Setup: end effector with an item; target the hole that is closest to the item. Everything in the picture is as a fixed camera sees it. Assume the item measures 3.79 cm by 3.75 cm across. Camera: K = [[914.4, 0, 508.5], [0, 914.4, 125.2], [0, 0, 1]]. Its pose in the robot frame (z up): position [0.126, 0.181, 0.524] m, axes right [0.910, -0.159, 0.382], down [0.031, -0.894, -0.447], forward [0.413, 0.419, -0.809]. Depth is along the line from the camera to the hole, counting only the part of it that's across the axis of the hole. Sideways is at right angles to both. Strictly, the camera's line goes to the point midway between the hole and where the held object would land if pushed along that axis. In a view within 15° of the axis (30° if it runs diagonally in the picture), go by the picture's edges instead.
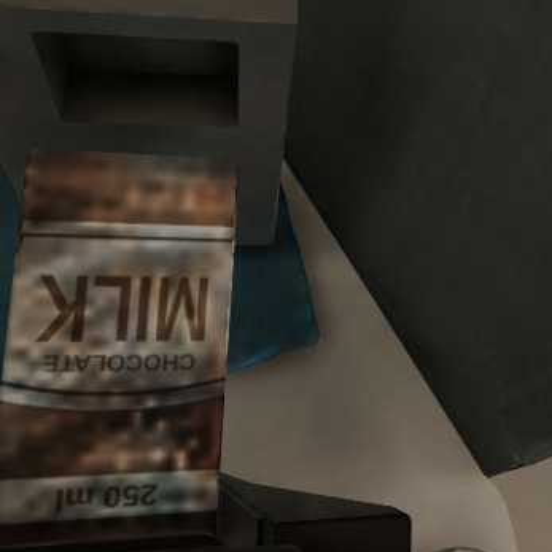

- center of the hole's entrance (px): [145, 84]
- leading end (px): [140, 168]
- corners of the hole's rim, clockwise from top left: [29, 30], [238, 41], [237, 126], [61, 121]
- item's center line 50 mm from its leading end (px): [118, 418]
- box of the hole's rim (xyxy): [29, 30, 238, 126]
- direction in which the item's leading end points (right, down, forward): [0.00, -0.98, 0.20]

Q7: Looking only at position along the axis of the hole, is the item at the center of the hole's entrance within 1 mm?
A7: no
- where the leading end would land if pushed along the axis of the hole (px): [147, 90]

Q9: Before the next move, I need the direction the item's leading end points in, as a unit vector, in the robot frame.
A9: [0.06, 0.96, 0.28]

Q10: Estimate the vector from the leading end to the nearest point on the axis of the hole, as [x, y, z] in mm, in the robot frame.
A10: [-0.6, 0.0, 2.7]

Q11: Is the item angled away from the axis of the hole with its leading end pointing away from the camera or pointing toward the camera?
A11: toward

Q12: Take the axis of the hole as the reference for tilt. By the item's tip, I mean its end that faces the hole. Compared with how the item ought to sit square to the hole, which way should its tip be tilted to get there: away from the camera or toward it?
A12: Away from the camera

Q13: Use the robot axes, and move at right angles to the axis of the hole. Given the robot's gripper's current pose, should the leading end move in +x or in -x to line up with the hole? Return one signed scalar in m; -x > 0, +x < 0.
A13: +0.0006

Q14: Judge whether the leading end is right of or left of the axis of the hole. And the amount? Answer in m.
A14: right, 0.0005 m

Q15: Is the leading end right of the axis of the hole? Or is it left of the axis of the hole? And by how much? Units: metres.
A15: right, 0.0005 m

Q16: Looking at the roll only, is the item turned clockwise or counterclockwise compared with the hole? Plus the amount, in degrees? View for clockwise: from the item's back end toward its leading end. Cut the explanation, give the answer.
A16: clockwise, 4°

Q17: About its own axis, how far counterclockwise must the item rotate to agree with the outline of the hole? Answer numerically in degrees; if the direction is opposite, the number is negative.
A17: +4

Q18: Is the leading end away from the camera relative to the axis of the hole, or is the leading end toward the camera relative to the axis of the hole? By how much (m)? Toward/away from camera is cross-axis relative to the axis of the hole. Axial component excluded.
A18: away, 0.0027 m

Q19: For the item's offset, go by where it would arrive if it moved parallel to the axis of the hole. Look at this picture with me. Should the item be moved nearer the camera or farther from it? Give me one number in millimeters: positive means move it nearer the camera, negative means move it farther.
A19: +2.7 mm

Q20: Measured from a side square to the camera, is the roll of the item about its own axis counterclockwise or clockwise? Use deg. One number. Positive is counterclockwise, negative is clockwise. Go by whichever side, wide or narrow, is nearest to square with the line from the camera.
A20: +2
